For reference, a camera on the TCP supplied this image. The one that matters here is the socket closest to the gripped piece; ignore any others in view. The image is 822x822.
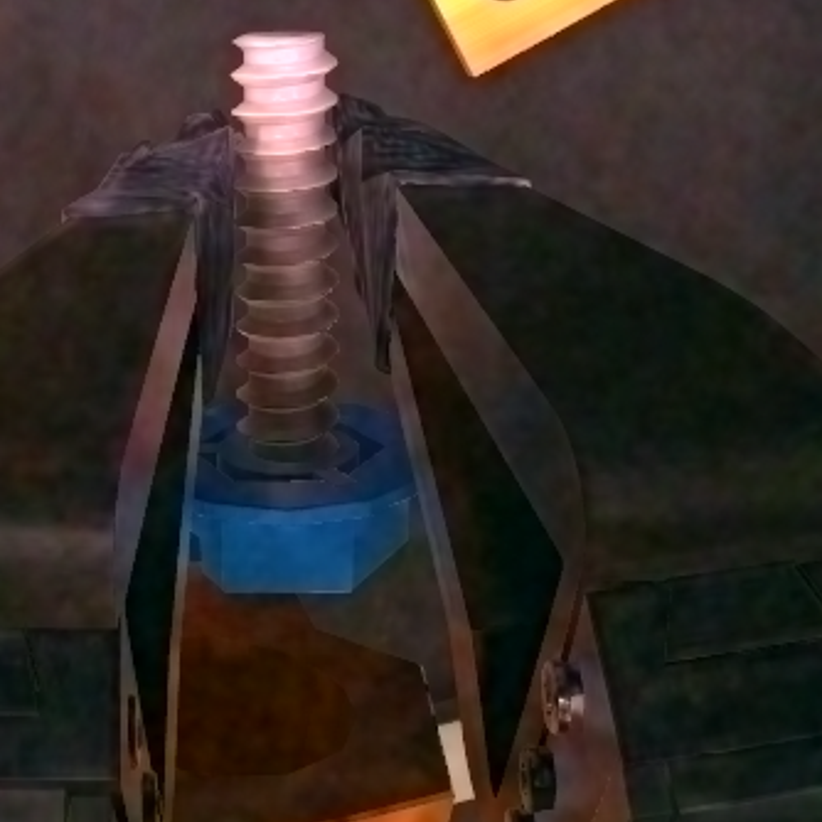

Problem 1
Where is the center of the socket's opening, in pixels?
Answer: [211, 699]
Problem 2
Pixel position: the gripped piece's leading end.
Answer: [288, 547]
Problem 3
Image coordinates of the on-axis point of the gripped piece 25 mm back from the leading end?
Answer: [287, 348]
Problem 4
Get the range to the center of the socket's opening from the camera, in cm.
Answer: 16.5 cm
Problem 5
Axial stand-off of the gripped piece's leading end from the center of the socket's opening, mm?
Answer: 21.0 mm
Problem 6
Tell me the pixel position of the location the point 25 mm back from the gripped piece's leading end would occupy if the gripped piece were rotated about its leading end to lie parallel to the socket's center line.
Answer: [320, 346]
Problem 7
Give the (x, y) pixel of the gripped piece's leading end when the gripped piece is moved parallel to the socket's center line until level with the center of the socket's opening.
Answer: [262, 699]
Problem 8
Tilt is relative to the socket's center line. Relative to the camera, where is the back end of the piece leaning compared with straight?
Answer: Toward the camera
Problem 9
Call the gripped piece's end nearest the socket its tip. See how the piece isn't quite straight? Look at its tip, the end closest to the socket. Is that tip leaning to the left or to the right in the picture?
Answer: Right
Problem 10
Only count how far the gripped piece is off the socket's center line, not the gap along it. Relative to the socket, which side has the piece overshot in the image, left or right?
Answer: Right
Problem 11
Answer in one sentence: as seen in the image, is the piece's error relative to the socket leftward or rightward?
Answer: Its error is rightward.
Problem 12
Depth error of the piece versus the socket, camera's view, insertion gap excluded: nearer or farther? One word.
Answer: farther
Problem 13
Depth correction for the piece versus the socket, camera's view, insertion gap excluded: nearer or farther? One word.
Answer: nearer
